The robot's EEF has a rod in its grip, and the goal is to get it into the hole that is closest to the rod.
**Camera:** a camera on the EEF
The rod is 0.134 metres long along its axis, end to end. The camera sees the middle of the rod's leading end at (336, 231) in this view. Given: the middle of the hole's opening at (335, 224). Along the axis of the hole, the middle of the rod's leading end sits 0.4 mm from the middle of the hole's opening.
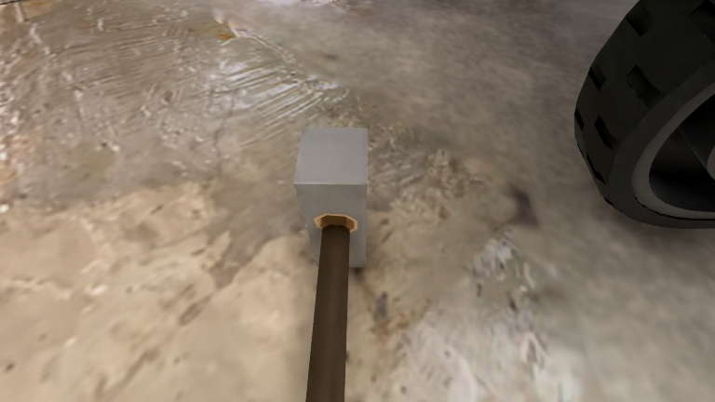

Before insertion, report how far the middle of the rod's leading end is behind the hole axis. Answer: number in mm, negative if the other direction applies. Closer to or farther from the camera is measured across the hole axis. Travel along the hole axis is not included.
5.0
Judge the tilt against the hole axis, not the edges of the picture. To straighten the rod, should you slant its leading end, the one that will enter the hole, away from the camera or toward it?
toward
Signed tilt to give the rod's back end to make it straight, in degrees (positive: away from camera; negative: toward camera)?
+4°
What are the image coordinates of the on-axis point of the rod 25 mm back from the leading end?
(332, 289)
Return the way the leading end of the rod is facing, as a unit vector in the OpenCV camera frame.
[0.02, -0.78, 0.62]
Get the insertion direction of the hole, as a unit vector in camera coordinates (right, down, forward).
[0.03, -0.82, 0.56]
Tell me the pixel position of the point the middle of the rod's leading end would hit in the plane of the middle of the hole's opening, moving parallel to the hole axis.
(336, 230)
